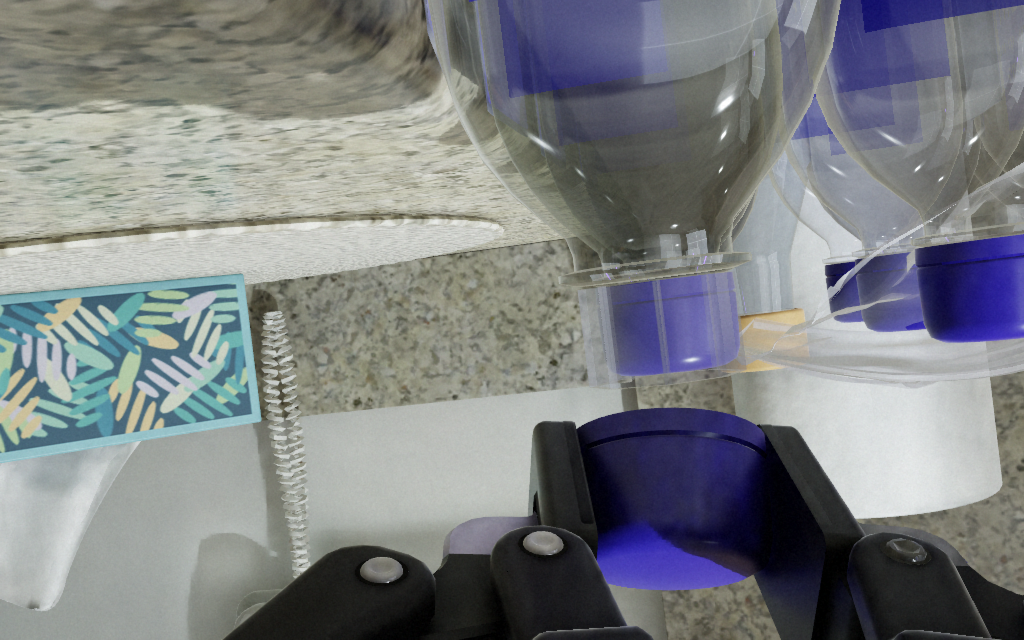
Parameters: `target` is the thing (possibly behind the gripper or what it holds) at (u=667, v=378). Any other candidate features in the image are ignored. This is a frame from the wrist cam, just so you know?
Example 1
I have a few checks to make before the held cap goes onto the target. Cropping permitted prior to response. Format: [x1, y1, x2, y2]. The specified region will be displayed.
[450, 330, 760, 640]
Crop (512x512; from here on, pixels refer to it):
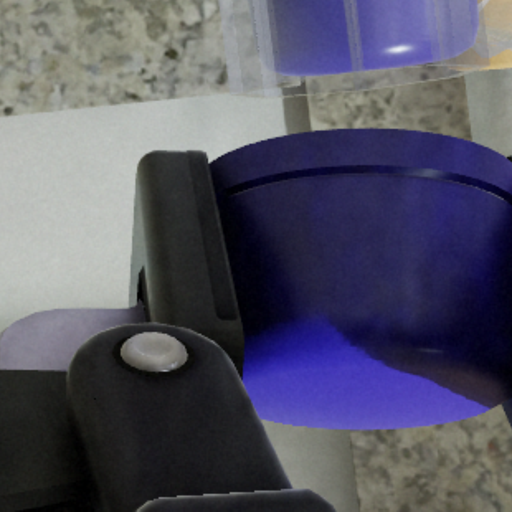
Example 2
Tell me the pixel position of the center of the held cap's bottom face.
[355, 188]
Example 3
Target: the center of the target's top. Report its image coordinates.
[358, 80]
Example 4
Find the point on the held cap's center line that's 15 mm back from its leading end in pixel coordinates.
[361, 344]
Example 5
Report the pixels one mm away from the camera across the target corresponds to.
0.8
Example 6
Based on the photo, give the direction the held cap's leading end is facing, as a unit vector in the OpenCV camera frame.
[0.02, -0.89, 0.45]
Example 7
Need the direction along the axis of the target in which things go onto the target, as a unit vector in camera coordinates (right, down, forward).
[-0.12, -0.99, -0.01]
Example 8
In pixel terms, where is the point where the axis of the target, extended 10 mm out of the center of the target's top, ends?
[371, 180]
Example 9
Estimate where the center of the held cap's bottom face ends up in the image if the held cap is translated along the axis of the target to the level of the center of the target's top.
[343, 90]
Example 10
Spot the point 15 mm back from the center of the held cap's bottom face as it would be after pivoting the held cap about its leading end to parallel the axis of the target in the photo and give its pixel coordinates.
[374, 345]
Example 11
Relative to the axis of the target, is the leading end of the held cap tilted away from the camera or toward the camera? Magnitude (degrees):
28 degrees away
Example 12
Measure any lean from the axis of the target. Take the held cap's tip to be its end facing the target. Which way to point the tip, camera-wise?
Toward the camera.
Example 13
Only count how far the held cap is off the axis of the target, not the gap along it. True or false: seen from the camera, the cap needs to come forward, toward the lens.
False
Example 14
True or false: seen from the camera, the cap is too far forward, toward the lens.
True
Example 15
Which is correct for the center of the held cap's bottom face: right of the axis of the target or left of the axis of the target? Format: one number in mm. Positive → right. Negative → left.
-2
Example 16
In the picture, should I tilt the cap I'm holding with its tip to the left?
Yes
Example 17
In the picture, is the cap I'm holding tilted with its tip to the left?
No
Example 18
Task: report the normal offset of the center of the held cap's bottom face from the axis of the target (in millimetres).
9
